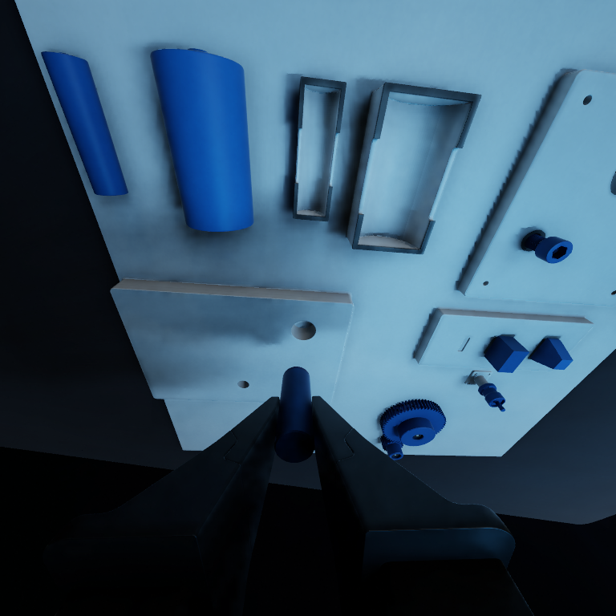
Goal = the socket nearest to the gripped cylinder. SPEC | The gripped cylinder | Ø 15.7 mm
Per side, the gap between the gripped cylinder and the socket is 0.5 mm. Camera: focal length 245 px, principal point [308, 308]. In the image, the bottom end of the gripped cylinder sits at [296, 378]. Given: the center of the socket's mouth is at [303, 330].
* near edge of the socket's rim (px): [303, 321]
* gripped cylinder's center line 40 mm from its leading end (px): [295, 430]
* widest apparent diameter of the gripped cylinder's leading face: 27 px
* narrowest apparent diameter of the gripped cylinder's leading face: 24 px
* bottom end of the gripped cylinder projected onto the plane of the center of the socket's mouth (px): [297, 338]
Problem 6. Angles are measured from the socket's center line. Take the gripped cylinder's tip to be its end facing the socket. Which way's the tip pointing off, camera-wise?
Away from the camera.
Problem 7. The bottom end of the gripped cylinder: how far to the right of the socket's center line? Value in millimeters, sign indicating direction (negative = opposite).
-4.5
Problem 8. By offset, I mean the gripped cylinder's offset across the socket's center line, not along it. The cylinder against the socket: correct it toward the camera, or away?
toward the camera
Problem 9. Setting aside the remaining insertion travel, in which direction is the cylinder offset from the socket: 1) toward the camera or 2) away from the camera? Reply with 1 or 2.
2
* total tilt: 18°
